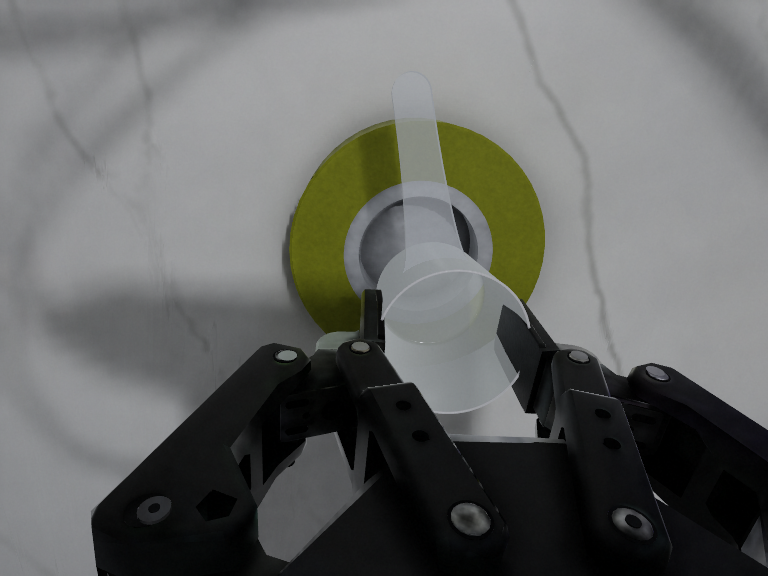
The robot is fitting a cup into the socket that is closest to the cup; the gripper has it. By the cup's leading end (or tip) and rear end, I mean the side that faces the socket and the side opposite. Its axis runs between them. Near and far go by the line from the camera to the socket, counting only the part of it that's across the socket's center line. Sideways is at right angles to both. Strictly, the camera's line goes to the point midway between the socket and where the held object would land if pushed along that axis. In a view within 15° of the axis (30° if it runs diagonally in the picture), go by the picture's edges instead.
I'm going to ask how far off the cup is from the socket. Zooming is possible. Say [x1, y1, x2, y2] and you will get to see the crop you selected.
[240, 180, 540, 480]
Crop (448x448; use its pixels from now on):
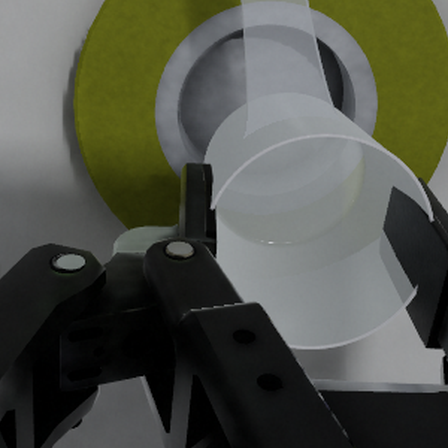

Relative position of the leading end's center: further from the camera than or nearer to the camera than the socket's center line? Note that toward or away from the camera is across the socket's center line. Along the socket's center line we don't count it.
Further

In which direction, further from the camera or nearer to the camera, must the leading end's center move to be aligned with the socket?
Nearer

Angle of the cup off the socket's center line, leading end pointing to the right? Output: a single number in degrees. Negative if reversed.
-1.7

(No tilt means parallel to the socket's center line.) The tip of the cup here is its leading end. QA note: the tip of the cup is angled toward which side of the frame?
Left

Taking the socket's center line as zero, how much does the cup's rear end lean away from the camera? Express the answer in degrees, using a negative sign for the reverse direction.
-3.9

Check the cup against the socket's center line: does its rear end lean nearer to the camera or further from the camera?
Nearer

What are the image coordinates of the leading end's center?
(283, 171)

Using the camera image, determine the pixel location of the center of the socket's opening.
(266, 113)

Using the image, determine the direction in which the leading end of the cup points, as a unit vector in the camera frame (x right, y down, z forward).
[-0.05, -0.30, 0.95]

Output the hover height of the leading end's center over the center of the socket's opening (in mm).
12.0 mm

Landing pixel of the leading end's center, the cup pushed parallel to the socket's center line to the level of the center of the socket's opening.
(277, 155)

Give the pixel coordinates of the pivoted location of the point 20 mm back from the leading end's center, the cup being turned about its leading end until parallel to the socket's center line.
(295, 203)
